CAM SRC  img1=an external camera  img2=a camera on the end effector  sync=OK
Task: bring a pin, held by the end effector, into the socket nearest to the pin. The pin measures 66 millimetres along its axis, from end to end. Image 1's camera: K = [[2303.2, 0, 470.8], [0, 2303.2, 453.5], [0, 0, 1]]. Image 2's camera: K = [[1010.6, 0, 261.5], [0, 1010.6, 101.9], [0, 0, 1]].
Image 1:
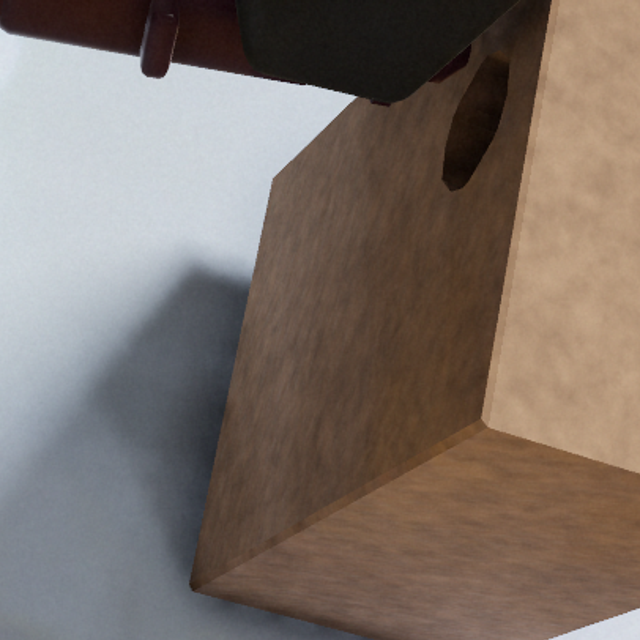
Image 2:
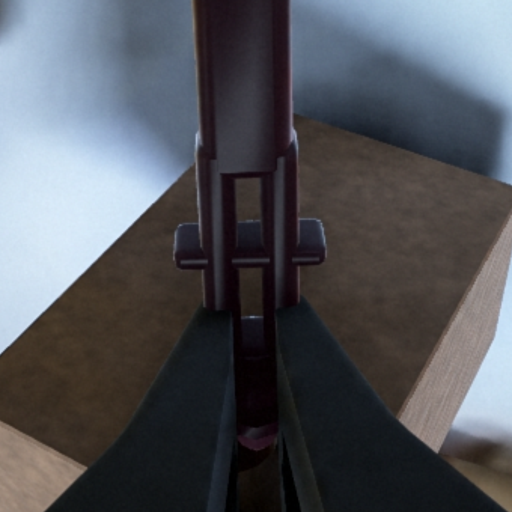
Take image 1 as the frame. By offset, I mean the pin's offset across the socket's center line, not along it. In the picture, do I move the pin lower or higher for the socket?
Move it lower in the picture.

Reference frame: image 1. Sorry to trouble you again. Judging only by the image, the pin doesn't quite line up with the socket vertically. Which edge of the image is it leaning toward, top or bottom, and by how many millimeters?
Top, 5.2 mm

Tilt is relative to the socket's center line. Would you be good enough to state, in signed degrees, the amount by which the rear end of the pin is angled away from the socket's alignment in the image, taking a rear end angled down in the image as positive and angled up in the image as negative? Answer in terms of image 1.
+9°

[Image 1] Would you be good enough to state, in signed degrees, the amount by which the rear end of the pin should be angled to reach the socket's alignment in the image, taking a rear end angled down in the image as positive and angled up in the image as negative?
-9°

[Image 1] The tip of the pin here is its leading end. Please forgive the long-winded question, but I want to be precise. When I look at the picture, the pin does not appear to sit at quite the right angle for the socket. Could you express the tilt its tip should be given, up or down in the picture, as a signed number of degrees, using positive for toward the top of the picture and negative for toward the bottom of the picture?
-9°

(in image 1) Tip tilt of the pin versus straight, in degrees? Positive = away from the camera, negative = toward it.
-4°

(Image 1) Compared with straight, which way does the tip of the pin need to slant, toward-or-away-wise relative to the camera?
Away from the camera

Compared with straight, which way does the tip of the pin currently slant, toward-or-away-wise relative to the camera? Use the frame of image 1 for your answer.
Toward the camera
